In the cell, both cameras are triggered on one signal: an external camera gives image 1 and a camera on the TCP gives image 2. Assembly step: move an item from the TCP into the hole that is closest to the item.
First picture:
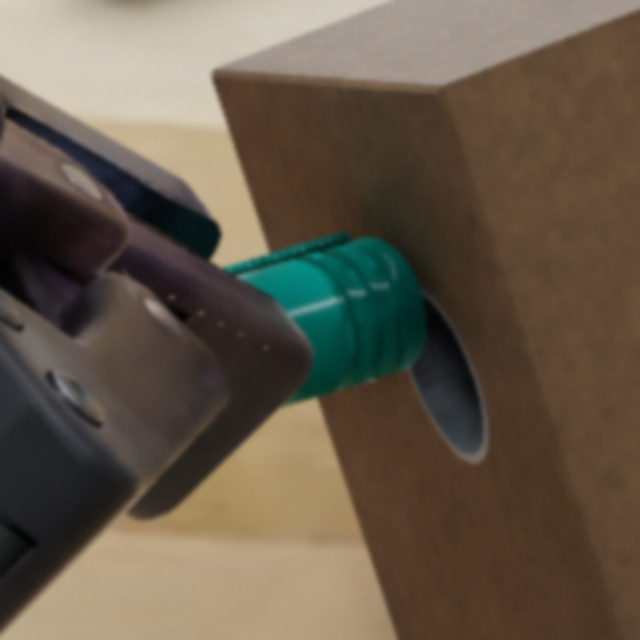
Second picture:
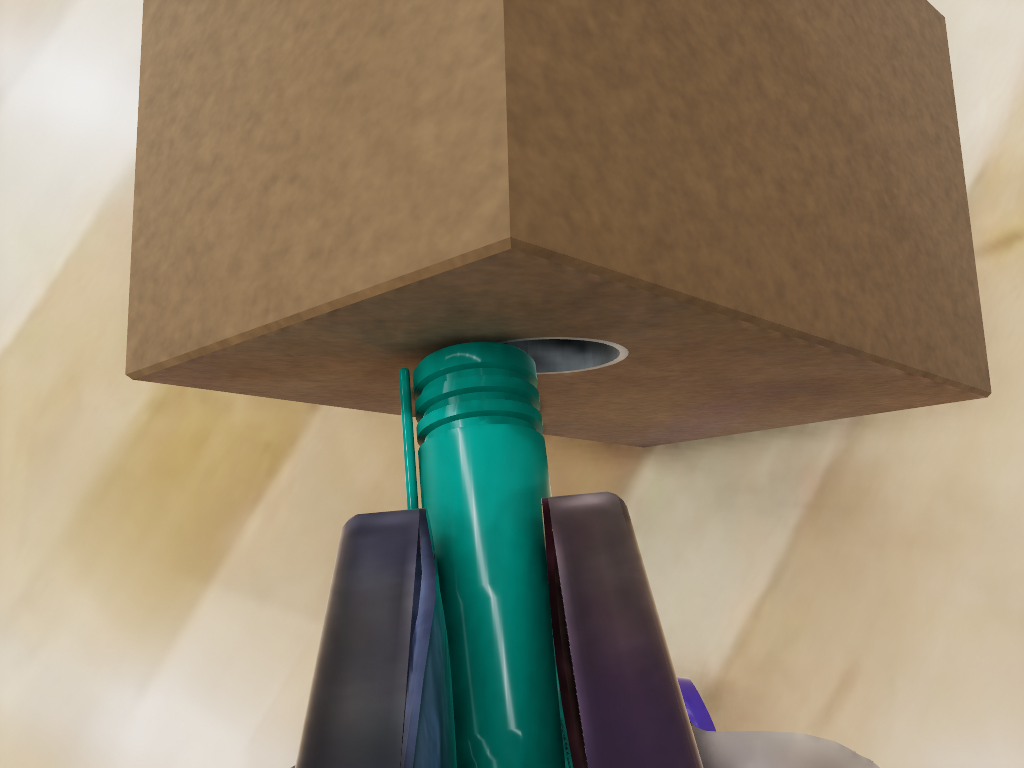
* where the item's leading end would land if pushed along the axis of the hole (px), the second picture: [465, 352]
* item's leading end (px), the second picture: [466, 368]

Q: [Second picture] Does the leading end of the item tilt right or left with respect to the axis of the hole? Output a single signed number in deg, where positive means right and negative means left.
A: -4.9

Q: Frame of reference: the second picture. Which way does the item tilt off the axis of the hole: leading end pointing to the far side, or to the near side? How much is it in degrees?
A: far side, 12.8°

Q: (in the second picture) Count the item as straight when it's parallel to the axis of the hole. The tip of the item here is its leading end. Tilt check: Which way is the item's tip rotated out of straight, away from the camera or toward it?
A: The tip is rotated 12.8° away from the camera.
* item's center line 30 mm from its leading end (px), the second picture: [499, 683]
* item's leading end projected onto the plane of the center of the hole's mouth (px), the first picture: [400, 289]
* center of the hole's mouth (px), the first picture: [436, 364]
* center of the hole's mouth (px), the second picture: [534, 357]
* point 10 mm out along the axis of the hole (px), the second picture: [537, 455]
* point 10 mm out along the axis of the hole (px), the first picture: [334, 405]
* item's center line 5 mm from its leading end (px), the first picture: [337, 311]

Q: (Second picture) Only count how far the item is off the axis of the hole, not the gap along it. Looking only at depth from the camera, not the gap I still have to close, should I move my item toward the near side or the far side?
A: Toward the far side.

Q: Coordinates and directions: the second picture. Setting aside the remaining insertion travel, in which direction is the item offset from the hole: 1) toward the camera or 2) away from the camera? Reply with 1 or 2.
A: 1
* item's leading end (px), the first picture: [384, 296]
